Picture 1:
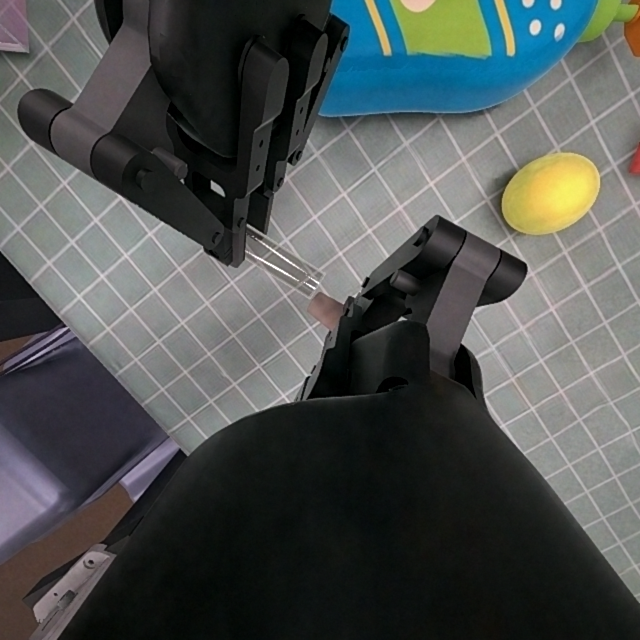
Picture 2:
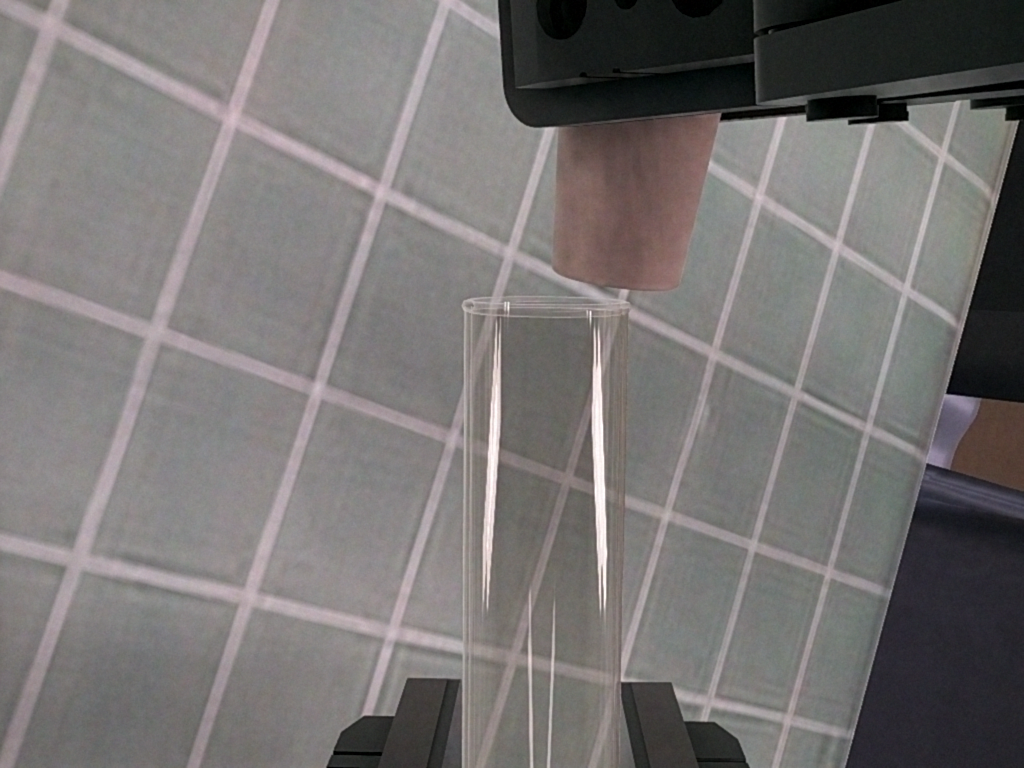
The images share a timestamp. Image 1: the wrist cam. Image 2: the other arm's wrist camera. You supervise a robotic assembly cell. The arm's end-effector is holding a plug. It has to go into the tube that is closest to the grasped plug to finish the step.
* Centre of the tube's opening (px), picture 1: (317, 286)
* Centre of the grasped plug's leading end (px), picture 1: (313, 301)
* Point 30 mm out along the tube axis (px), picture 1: (357, 311)
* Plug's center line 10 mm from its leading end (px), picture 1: (326, 310)
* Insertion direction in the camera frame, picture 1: [-0.85, -0.52, -0.07]
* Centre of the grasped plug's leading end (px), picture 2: (614, 279)
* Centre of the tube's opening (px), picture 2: (546, 301)
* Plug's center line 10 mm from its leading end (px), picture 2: (626, 195)
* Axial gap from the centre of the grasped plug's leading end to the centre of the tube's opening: 2.4 mm
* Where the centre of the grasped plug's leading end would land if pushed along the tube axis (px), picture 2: (614, 299)
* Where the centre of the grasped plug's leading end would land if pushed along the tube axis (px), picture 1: (309, 299)

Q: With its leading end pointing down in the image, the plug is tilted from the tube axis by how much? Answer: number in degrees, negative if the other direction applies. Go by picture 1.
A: -2

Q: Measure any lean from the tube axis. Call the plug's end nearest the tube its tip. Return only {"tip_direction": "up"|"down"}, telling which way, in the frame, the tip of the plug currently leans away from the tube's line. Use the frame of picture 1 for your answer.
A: {"tip_direction": "up"}

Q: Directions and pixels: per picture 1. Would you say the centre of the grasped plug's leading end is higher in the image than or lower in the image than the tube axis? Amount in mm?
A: Lower, 9.6 mm

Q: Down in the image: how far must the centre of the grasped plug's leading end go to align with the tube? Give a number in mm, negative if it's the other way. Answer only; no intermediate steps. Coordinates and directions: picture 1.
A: -9.6

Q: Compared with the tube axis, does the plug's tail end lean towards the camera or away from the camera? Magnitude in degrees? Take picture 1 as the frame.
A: Towards, 9 degrees

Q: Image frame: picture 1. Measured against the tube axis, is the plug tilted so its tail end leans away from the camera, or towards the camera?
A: Towards

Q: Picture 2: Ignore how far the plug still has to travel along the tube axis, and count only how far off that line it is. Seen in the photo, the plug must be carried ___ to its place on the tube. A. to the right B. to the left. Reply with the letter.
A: B

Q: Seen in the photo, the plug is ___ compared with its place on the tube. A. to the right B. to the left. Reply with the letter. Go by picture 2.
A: A
